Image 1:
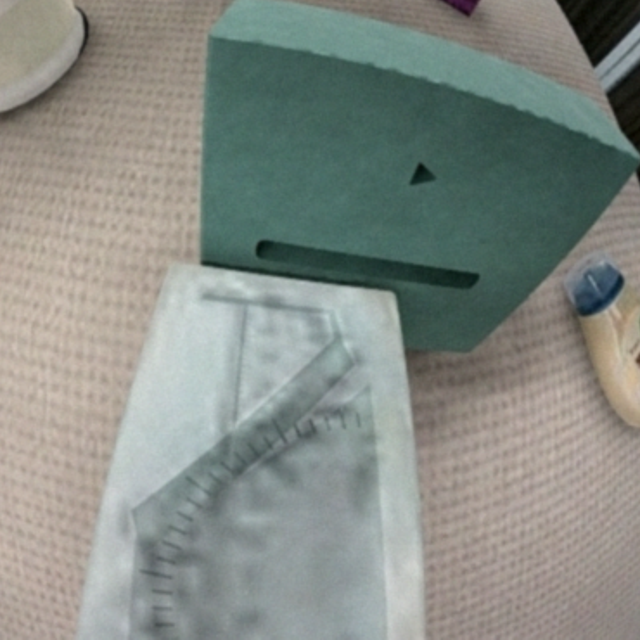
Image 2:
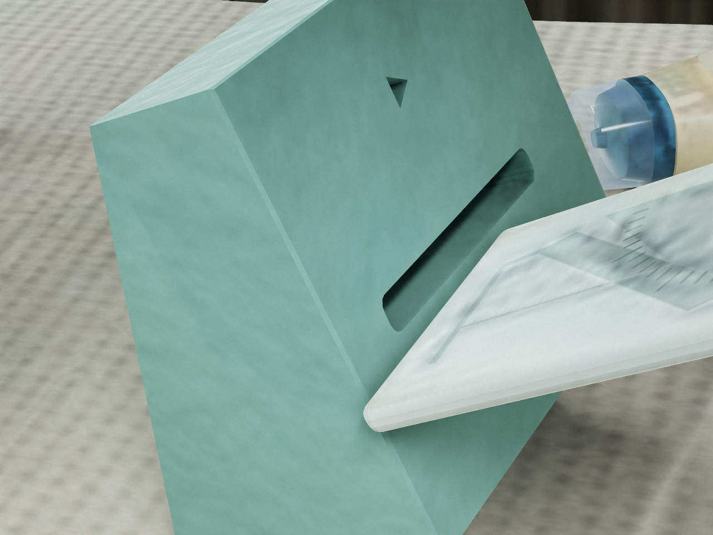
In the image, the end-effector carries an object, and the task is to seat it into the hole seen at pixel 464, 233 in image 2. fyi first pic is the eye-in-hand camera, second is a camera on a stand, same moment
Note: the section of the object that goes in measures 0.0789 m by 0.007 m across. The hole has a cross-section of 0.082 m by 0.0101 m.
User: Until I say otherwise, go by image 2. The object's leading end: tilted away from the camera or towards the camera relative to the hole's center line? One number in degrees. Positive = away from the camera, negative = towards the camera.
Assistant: 3.2
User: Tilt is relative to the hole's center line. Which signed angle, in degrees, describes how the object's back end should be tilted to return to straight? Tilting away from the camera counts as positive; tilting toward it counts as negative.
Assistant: +3.2°
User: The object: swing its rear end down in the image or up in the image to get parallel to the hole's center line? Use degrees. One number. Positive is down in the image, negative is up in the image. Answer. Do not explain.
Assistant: 5.4
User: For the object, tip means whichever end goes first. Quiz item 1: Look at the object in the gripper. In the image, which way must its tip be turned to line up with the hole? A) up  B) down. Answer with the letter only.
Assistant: A
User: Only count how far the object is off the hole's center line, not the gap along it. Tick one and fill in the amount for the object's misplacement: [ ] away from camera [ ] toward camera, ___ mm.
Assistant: Toward camera, 23 mm
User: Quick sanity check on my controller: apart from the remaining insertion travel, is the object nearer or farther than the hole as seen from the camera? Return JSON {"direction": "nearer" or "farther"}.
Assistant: {"direction": "nearer"}
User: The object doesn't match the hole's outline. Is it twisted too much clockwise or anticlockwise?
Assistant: anticlockwise
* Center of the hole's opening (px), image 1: (375, 267)
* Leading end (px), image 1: (283, 281)
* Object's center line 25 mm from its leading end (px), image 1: (277, 342)
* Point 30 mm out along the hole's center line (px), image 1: (380, 346)
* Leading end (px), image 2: (440, 325)
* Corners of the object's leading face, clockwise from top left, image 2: (500, 229), (512, 250), (371, 436), (356, 413)
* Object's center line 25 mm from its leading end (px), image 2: (522, 303)
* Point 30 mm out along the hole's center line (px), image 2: (565, 214)
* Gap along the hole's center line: 0.004 m
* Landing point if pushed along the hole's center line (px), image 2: (425, 327)
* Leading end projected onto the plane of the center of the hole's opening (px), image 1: (284, 271)
